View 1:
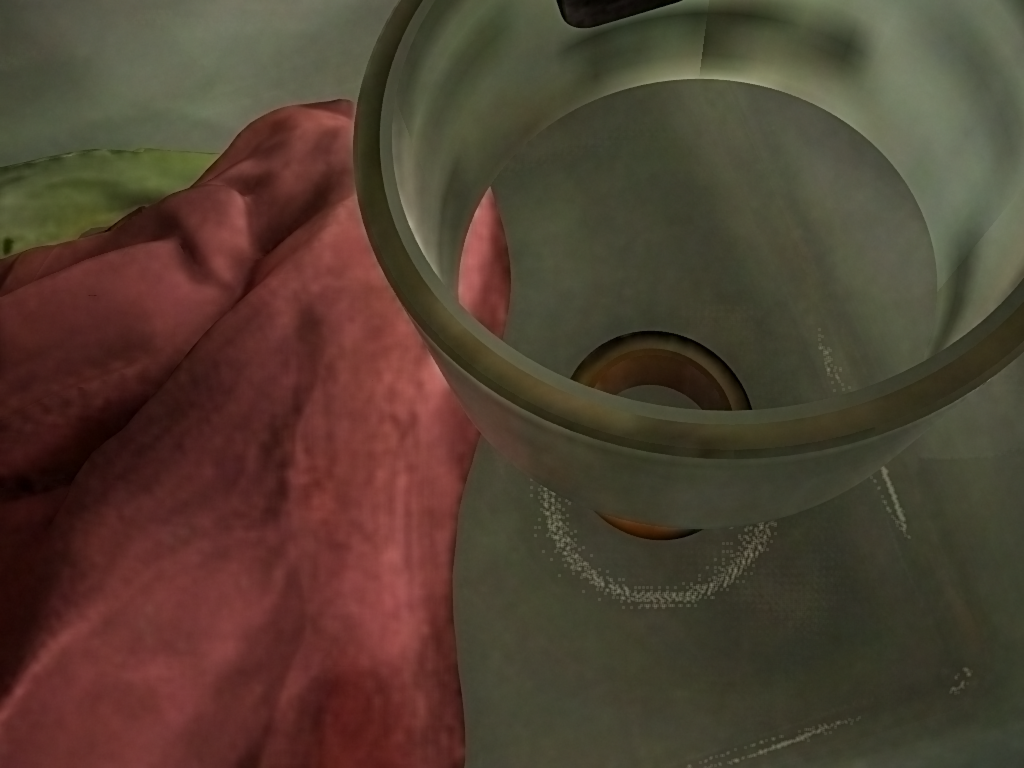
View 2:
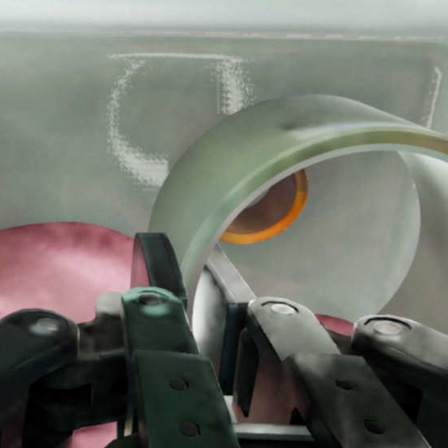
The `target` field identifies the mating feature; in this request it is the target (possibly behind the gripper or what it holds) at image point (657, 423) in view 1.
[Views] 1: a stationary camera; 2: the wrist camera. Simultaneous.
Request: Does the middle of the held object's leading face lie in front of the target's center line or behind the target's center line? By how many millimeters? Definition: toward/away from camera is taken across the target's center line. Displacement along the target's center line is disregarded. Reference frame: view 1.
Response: behind, 8.2 mm

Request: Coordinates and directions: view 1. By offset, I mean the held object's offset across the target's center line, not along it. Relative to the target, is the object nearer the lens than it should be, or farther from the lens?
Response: Farther
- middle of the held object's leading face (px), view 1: (689, 271)
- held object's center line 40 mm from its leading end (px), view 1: (714, 127)
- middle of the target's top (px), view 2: (247, 191)
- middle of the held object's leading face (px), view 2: (289, 240)
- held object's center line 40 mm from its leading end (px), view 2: (345, 301)
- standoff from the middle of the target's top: 65.5 mm
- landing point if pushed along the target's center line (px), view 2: (233, 177)
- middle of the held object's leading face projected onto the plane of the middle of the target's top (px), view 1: (672, 391)

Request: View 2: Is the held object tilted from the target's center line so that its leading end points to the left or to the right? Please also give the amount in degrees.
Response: 0°

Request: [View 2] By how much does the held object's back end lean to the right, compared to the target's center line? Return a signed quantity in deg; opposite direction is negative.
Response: 0

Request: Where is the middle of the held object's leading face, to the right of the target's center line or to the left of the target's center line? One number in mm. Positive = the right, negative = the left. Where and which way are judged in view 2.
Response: -6.2

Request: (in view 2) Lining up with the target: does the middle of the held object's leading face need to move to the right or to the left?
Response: right
